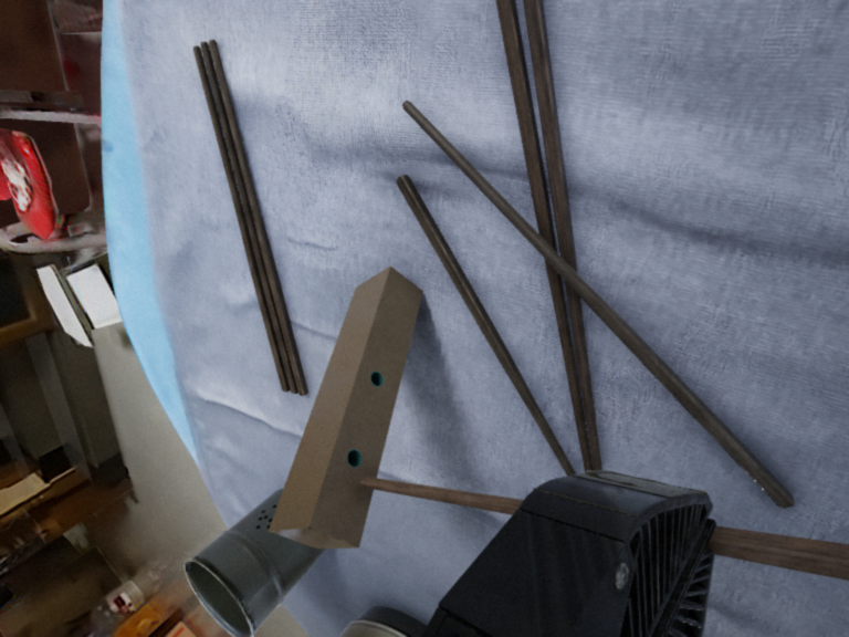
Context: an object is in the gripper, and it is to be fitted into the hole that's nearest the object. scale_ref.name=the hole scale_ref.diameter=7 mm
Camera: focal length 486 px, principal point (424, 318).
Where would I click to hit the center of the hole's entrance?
(354, 458)

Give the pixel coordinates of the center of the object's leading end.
(362, 481)

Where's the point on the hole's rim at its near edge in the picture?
(347, 459)

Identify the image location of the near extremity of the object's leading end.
(358, 482)

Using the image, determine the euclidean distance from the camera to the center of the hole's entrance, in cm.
22.5 cm

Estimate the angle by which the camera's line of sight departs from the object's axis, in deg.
44

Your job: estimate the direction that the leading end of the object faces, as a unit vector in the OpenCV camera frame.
[-0.77, 0.10, 0.63]

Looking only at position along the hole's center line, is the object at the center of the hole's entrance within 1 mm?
no

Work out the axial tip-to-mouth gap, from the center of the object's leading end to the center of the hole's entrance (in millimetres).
3.9

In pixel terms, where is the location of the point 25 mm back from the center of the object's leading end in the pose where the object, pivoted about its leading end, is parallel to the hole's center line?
(400, 475)

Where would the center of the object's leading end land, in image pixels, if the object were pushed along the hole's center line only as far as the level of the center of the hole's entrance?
(357, 482)

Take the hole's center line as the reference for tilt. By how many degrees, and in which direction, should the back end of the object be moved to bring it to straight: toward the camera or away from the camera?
5°, toward the camera

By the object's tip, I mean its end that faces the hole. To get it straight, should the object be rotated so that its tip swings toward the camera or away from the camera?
Away from the camera

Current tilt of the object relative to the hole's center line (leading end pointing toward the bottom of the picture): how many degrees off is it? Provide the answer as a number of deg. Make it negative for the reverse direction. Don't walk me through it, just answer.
-13

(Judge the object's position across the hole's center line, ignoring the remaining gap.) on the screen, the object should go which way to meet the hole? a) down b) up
b

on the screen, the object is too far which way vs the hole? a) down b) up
a
